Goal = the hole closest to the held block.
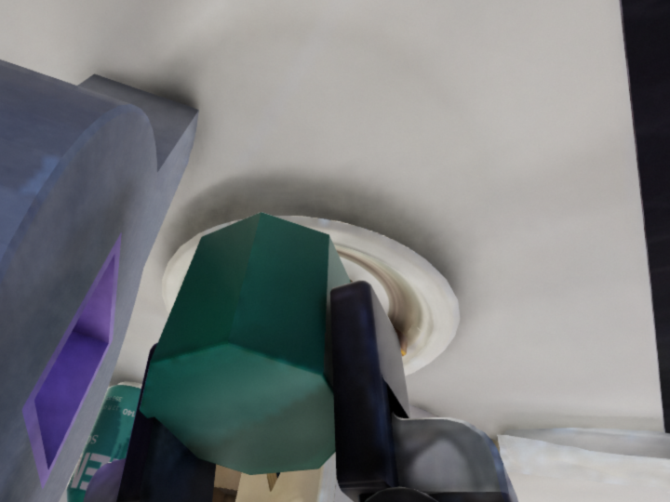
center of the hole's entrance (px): (81, 364)
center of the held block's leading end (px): (172, 315)
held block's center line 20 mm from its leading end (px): (261, 344)
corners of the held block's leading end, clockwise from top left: (203, 230), (187, 288), (137, 415), (150, 357)
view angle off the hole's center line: 78°
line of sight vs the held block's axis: 86°
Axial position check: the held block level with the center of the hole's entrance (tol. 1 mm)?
no
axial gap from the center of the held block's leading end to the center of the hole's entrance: 18.0 mm
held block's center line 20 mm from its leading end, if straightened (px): (261, 344)
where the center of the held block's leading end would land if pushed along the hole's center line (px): (92, 289)
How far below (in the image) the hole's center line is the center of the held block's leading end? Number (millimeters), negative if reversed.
-16.8
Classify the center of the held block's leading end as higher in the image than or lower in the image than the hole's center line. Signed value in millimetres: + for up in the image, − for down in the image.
16.8
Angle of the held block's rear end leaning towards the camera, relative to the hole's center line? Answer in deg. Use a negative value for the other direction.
1
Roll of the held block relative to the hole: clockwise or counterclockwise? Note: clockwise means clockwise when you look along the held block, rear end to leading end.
clockwise
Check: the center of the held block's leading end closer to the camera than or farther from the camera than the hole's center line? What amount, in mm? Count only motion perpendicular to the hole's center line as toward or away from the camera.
13.7 mm closer
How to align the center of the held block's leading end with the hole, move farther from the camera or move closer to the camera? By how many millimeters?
13.7 mm farther
